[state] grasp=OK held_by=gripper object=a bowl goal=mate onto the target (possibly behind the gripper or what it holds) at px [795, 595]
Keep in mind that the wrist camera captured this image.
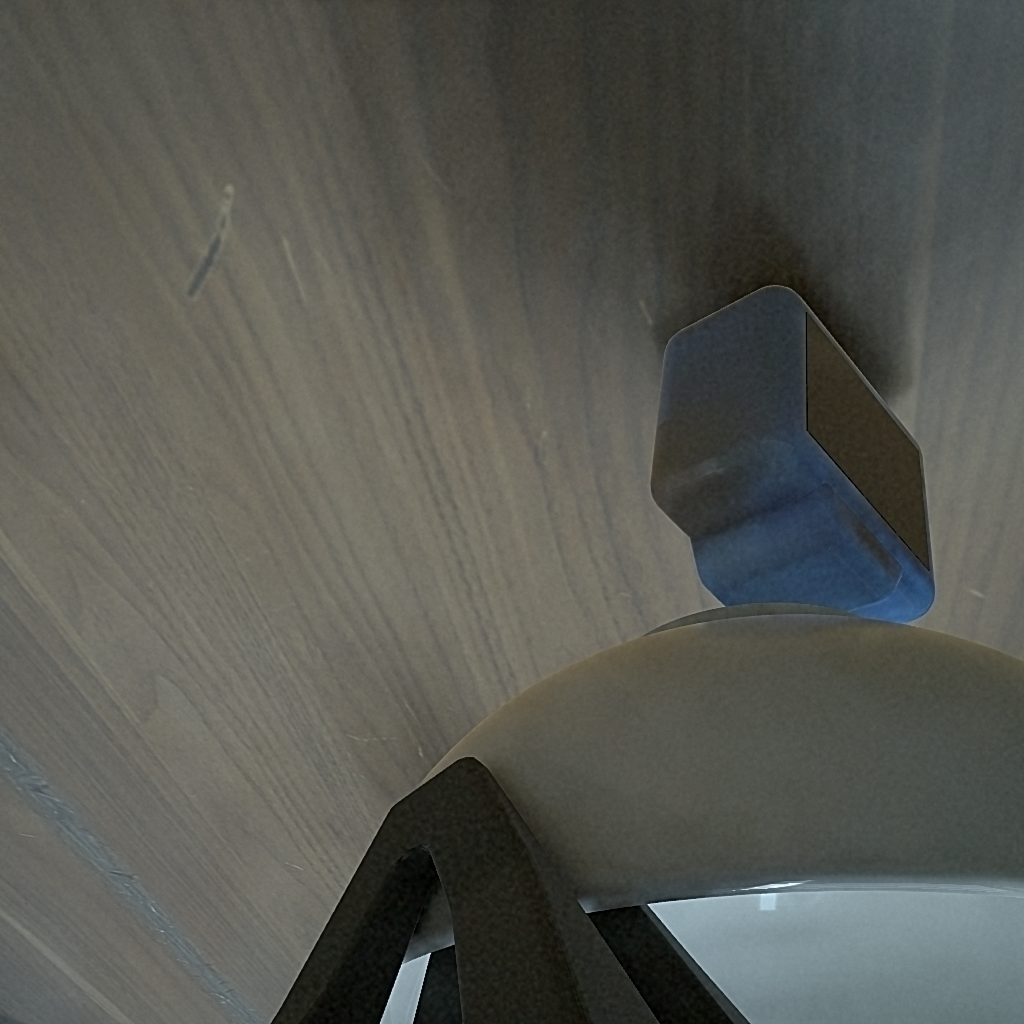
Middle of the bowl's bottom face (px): [757, 688]
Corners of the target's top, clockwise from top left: [701, 588], [834, 540], [891, 603], [760, 645]
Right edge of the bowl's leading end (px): [915, 680]
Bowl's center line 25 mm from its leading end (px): [770, 818]
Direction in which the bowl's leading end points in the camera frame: [0.03, -0.78, 0.62]
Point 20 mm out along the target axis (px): [794, 679]
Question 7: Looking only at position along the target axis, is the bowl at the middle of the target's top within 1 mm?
No
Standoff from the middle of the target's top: 28.2 mm
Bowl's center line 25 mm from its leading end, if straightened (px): [753, 813]
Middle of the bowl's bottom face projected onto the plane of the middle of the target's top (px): [760, 567]
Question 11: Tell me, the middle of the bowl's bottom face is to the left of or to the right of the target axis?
Left
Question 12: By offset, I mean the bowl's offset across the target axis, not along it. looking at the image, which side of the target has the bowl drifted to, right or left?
left
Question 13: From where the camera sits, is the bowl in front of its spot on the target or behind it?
in front
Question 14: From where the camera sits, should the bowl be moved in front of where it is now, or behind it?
behind
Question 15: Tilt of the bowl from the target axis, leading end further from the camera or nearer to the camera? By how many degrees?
Nearer, 4°
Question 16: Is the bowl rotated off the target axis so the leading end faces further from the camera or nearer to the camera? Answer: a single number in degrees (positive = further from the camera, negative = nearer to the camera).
-4
